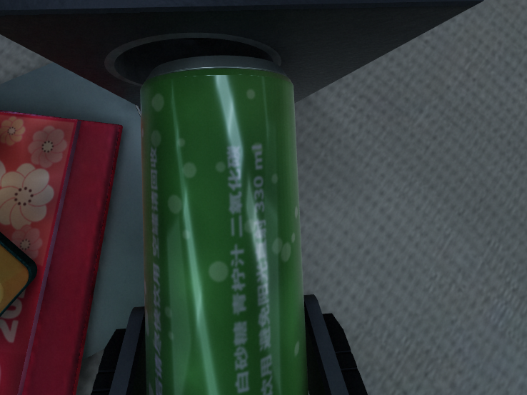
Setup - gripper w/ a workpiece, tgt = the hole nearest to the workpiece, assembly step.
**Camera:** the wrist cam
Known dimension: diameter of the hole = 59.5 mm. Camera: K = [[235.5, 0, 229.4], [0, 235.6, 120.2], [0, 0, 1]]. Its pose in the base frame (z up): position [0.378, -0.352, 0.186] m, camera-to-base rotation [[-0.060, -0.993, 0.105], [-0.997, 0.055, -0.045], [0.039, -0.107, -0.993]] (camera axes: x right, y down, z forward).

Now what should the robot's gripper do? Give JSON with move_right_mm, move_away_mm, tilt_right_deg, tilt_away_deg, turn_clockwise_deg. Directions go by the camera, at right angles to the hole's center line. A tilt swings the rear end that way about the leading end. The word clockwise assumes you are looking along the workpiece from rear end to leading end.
{"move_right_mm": -7.8, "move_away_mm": 3.7, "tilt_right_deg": 1, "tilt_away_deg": -4, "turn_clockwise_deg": 0}
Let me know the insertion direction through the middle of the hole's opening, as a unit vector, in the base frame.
[1.00, 0.00, 0.00]
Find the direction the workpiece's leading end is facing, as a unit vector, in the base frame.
[1.00, -0.02, 0.06]
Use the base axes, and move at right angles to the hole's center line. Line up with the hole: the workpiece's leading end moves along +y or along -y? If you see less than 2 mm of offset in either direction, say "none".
+y
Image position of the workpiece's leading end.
(217, 74)
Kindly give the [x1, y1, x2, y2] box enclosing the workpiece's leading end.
[149, 52, 283, 86]
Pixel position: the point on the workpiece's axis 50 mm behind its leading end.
(222, 206)
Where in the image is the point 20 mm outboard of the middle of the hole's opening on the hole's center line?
(199, 122)
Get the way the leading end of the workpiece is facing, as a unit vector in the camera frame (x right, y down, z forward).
[-0.04, -1.00, 0.04]
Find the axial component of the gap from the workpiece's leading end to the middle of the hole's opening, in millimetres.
2.3 mm
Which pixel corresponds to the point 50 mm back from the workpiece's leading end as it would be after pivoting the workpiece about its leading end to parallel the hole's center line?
(224, 208)
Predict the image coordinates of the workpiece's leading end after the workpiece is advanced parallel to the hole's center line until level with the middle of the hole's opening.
(217, 68)
